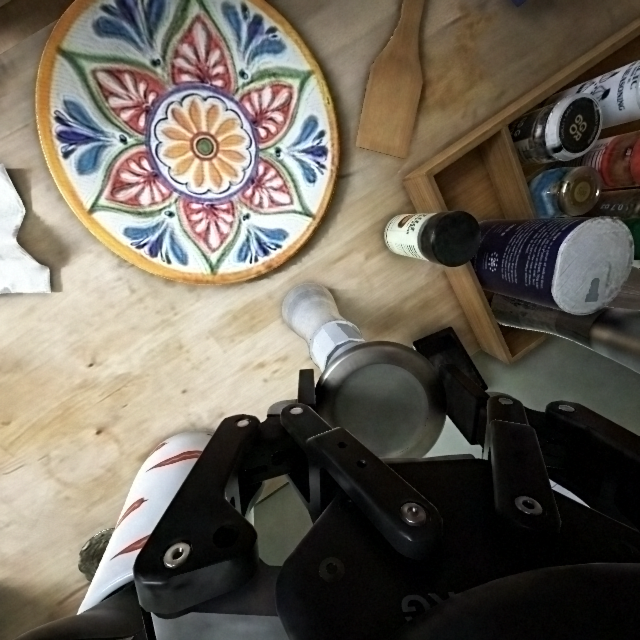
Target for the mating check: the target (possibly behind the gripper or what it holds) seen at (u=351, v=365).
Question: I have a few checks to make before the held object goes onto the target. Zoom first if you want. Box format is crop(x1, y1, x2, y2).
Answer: crop(250, 270, 460, 480)
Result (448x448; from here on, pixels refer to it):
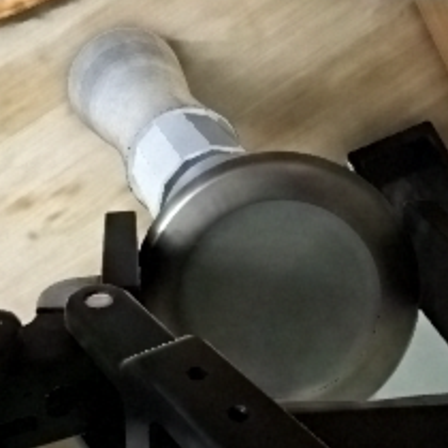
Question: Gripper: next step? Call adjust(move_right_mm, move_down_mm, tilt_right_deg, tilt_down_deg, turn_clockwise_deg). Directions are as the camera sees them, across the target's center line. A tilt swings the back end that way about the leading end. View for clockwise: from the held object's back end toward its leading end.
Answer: adjust(0.8, 2.5, 11, 12, 0)
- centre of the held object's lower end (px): (237, 228)
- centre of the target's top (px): (215, 203)
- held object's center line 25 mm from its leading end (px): (251, 251)
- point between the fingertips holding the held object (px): (263, 233)
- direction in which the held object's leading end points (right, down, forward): [-0.02, -0.08, 1.00]
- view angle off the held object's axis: 16.6°
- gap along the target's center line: 24.5 mm
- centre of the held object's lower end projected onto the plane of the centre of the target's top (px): (213, 197)
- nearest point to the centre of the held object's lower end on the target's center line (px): (239, 235)
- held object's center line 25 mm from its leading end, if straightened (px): (267, 267)
